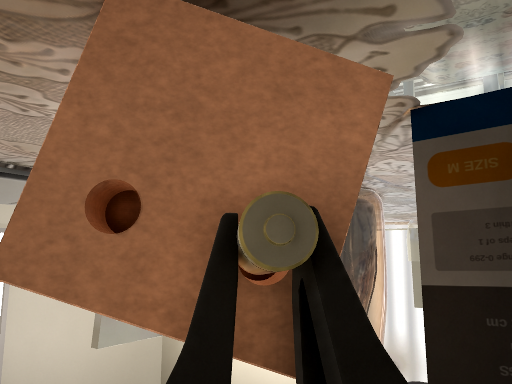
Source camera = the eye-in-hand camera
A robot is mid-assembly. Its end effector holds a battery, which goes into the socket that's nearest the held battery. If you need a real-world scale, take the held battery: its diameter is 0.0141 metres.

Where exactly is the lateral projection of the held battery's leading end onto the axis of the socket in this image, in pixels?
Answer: x=265, y=257

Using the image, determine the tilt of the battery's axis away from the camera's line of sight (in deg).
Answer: 6°

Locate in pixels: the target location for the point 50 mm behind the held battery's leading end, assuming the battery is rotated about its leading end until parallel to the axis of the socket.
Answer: x=282, y=246

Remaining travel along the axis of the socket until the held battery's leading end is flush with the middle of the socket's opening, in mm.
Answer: Hard to tell when looking along the axis: about 0 to 6 mm. A look from the side would help.

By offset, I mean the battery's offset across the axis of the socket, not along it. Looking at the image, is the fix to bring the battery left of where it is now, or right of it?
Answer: The fix is to bring it right.

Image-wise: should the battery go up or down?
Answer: Down

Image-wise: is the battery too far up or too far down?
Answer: Too far up

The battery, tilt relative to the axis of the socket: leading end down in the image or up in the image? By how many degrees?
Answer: Down, 4°

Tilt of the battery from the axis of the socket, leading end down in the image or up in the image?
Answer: Down

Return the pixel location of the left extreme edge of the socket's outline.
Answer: x=237, y=257

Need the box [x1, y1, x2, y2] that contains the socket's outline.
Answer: [237, 230, 291, 285]

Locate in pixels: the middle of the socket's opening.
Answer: x=264, y=257

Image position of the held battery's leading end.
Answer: x=258, y=249

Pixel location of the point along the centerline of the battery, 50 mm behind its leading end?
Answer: x=280, y=228

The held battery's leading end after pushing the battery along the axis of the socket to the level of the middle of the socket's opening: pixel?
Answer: x=257, y=249

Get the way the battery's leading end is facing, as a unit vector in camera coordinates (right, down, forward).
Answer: [-0.07, 0.20, 0.98]
